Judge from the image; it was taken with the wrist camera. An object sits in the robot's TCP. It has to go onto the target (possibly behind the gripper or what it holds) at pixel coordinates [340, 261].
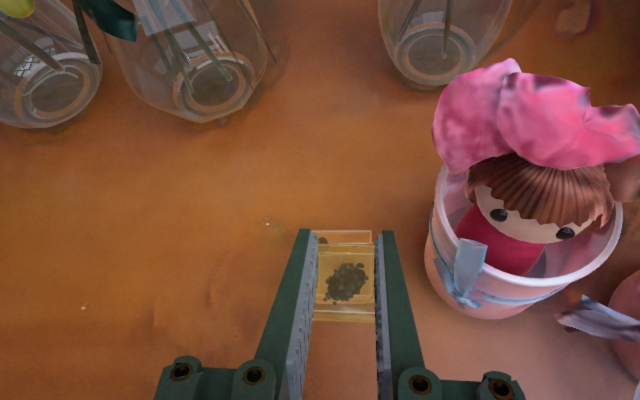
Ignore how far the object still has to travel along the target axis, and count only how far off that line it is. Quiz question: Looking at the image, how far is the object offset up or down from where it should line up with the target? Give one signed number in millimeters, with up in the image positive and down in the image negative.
-12.0 mm
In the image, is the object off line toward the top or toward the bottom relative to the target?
Toward the bottom
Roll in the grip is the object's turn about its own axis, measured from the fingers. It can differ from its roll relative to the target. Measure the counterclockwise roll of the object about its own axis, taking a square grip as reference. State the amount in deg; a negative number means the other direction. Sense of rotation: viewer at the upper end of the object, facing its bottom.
0
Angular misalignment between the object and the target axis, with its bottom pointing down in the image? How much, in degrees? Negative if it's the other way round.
1
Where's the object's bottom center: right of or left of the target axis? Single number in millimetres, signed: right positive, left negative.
2.7
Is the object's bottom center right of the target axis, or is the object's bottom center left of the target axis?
right
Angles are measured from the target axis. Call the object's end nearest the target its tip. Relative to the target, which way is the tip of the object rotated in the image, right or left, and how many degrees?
Left, 3 degrees
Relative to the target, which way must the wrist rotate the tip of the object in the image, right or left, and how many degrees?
Right, 3 degrees
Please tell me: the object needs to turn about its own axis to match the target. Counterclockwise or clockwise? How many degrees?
0°
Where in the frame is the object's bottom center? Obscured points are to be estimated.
(346, 286)
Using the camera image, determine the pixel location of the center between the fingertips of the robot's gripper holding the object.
(345, 256)
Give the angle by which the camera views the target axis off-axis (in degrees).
16
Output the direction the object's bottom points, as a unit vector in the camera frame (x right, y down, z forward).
[0.08, 0.42, 0.90]
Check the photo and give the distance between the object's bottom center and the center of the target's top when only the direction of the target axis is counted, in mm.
2.0
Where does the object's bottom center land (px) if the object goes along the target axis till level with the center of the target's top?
(346, 287)
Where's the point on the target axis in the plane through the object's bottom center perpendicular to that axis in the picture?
(339, 260)
